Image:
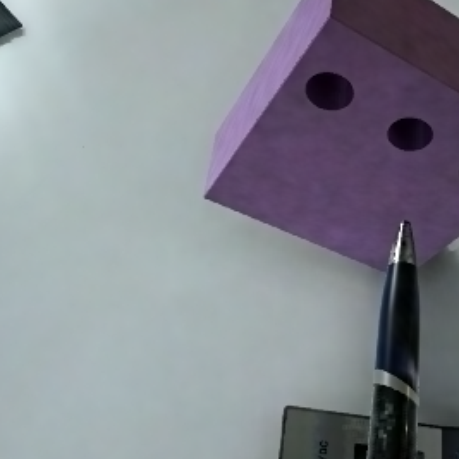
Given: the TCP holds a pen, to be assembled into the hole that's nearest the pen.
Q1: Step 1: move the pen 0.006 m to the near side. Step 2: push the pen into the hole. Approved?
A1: Not yet. Tilt the pen's back end 5° to the near side, pivoting on its leading end. Then make that move, and slide it straight in.
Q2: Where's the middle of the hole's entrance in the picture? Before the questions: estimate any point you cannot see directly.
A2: (410, 134)
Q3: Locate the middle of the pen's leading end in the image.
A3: (404, 223)
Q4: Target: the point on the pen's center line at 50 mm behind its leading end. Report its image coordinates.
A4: (395, 391)
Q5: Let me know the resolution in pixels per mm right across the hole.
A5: 3.4
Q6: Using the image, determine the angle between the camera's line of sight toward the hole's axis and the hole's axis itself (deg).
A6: 46°
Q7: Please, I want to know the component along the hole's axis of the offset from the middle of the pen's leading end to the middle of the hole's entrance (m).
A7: 0.027 m
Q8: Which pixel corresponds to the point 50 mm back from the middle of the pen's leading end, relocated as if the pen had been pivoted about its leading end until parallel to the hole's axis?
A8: (397, 384)
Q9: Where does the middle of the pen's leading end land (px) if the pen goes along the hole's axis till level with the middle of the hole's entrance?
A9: (408, 149)
